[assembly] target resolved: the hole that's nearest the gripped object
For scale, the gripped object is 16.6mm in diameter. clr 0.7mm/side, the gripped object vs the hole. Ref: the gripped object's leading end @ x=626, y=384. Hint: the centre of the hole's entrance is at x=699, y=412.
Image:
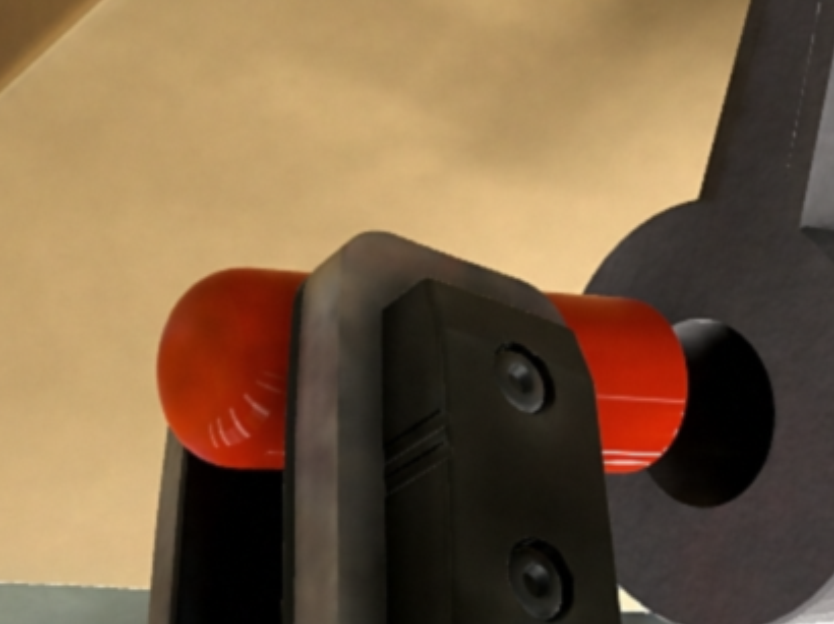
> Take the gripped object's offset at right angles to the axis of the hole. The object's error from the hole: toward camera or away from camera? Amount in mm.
Away from camera, 3.6 mm.
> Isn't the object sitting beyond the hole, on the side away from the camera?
Yes
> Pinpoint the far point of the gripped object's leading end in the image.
x=567, y=383
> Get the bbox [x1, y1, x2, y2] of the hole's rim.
[631, 319, 774, 507]
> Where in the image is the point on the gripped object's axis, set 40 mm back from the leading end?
x=265, y=368
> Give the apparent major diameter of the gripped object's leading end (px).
173 px
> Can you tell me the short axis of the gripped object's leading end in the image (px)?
123 px
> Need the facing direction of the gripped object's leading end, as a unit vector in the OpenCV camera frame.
[0.82, 0.09, 0.56]
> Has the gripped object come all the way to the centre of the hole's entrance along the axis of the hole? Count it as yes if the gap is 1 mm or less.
No
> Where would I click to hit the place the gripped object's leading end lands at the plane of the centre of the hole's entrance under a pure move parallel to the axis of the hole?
x=672, y=387
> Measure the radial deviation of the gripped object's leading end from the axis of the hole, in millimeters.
4.3 mm
